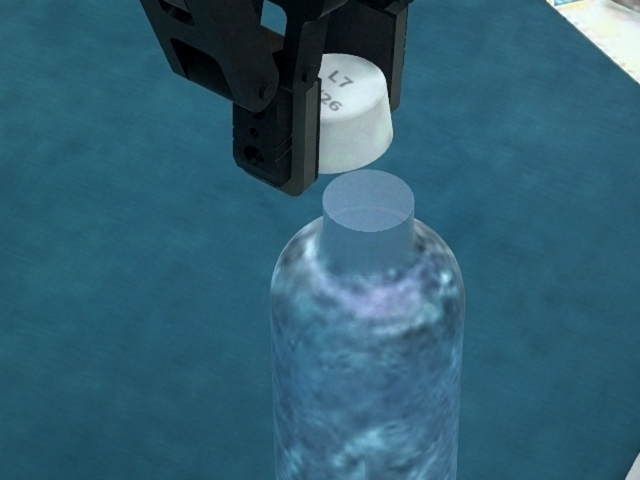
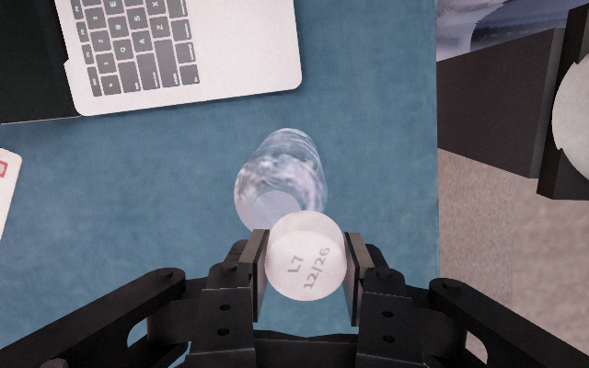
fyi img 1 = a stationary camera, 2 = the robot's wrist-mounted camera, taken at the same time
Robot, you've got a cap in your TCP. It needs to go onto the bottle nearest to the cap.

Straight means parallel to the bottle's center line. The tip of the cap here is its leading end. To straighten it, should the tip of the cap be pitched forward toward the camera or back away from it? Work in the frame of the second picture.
The tip should be pitched back away from the camera.
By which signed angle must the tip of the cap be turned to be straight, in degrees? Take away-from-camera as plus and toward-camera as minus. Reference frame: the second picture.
+8°
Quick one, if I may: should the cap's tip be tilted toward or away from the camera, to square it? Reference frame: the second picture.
Away
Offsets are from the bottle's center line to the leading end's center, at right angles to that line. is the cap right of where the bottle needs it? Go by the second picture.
yes
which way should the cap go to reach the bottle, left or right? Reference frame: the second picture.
left
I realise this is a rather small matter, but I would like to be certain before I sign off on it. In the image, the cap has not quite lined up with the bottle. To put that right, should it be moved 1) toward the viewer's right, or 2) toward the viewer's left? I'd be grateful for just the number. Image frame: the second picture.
2
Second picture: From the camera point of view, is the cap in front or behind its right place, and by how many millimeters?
Behind, 1.3 mm
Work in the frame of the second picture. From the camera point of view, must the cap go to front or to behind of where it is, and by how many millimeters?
To front, 1.3 mm
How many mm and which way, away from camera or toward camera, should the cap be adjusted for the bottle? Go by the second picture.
1.3 mm toward the camera.
